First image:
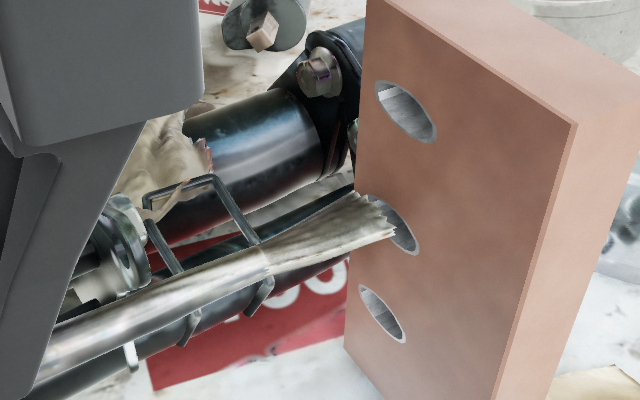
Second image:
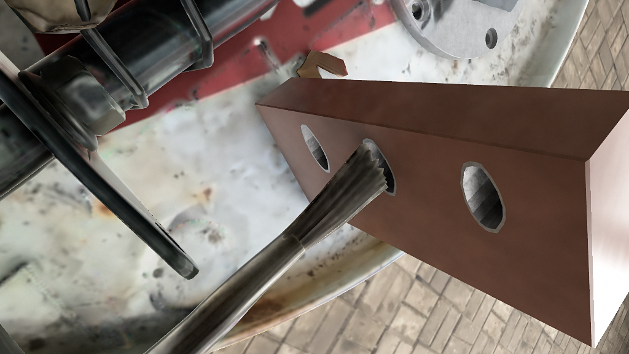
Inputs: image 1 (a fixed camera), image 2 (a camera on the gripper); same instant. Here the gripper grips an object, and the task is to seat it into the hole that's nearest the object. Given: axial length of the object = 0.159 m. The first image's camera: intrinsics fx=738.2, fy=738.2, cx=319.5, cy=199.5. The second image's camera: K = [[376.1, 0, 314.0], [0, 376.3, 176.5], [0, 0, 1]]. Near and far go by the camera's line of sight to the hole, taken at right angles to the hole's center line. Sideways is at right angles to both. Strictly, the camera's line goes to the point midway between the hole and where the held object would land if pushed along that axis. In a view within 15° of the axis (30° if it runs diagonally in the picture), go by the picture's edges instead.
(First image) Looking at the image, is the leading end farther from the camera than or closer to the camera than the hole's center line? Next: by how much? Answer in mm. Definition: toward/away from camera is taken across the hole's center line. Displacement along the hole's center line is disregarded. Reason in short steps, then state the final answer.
The first image: leading end at (376, 211), hole at (391, 223)
The second image: leading end at (376, 164), hole at (380, 168)
Let g be the gap along the axis, d the offset away from the first image's camera, and s the offset downward in the first image
s ≈ -3.9 mm
In the first image it looks 2.1 mm out along the axis: 0.87 g + 0.48 d + 0.01 s = 2.1
In the second image it looks -1.5 mm across the axis (down is positive): -0.99 d + 0.17 s = -1.5
Solving: g = 2.0 mm, d = 0.8 mm
Answer: Farther, 0.8 mm
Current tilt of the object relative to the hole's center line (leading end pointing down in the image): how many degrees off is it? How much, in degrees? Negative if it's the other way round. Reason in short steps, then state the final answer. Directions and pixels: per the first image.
Leading end at (376, 211)
50 mm back along its center line: (177, 294)
If it were straight, that would be at (177, 294)
The difference has a component of 0.7 px up in the image
At about 4.88 px/mm, that's 0.7 / 4.88 = 0.1 mm
Its tail end leans asin(0.1 / 50) = 0° that way
Answer: 0
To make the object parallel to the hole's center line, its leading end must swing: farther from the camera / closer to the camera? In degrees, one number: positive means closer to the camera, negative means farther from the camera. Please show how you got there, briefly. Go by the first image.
Leading end at (376, 211)
50 mm back along its center line: (177, 294)
If it were straight, that would be at (177, 294)
The difference has a component of 0.6 px farther from the camera
At about 1.03 px/mm, that's 0.6 / 1.03 = 0.6 mm
Its tail end leans asin(0.6 / 50) = 1° that way, so its leading end points closer to the camera
Answer: -1
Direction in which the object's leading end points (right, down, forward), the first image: [0.85, -0.33, 0.41]
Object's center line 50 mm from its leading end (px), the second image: (230, 293)
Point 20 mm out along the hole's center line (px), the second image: (331, 213)
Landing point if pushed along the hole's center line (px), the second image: (381, 160)
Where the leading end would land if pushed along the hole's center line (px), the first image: (383, 208)
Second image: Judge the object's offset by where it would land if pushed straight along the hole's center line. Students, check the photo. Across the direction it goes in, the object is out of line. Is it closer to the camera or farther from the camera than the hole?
Closer
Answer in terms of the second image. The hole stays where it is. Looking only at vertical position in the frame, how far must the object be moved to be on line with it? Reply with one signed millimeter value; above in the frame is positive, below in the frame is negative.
-1.5 mm
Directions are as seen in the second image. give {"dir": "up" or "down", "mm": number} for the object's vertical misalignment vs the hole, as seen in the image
{"dir": "up", "mm": 1.5}
